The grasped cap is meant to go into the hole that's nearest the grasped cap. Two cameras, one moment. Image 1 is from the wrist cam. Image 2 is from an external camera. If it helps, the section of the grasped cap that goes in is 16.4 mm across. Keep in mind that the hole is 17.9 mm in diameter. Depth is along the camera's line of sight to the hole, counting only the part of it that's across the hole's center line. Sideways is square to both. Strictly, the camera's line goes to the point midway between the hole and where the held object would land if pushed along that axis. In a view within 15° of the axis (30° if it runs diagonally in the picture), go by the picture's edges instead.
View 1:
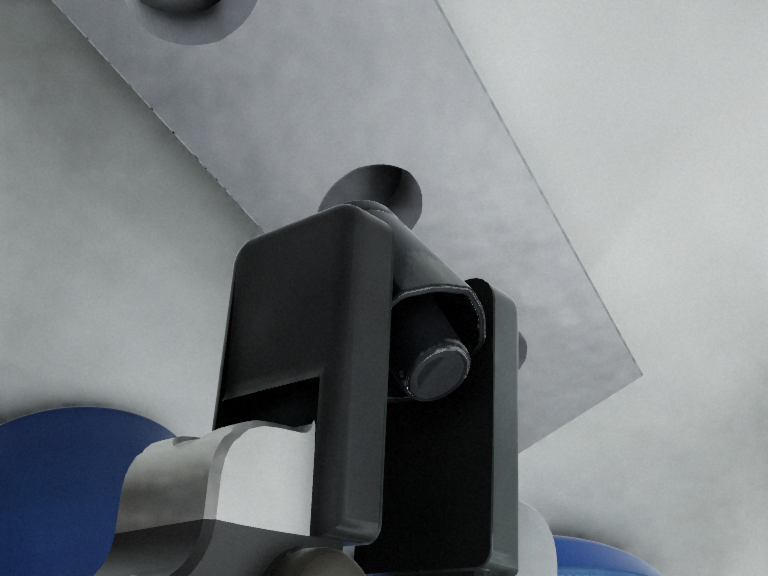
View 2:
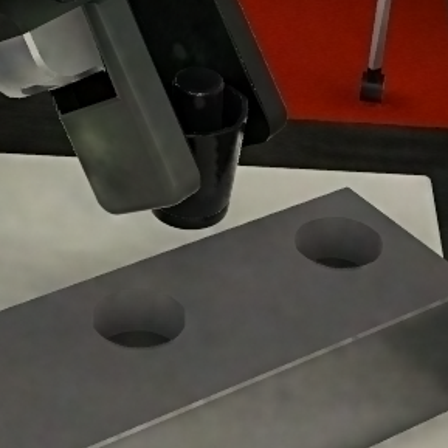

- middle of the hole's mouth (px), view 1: (370, 211)
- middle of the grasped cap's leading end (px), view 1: (350, 244)
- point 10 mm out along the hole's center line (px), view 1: (390, 247)
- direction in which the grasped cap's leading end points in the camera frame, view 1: [-0.39, -0.58, 0.72]
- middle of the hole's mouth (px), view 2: (139, 317)
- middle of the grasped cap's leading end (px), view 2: (188, 205)
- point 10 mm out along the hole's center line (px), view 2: (139, 274)
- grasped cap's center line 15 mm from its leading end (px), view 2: (193, 140)
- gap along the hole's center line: 19.2 mm
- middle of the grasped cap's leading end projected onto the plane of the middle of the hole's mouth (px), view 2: (185, 287)
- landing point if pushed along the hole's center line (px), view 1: (314, 172)
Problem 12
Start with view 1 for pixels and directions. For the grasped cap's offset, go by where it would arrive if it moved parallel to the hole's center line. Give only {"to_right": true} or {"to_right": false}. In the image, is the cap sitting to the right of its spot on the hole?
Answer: {"to_right": false}
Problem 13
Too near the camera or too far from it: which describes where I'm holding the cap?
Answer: Too near the camera.
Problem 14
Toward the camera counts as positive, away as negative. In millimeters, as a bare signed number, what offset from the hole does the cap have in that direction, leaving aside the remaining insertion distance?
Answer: 12.0
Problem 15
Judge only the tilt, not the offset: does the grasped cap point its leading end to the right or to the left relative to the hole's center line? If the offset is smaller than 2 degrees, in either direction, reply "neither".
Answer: left
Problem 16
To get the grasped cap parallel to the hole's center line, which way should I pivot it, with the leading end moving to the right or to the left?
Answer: right
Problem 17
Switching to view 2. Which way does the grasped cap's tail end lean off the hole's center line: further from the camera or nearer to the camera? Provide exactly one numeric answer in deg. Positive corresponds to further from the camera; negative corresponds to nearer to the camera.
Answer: -5
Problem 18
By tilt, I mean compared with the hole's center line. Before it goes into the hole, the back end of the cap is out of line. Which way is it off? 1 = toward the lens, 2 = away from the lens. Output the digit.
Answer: 1
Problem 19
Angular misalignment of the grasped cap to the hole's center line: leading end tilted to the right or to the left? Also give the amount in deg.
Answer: 2 degrees left
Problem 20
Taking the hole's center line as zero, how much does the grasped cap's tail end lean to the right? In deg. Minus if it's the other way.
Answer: +2
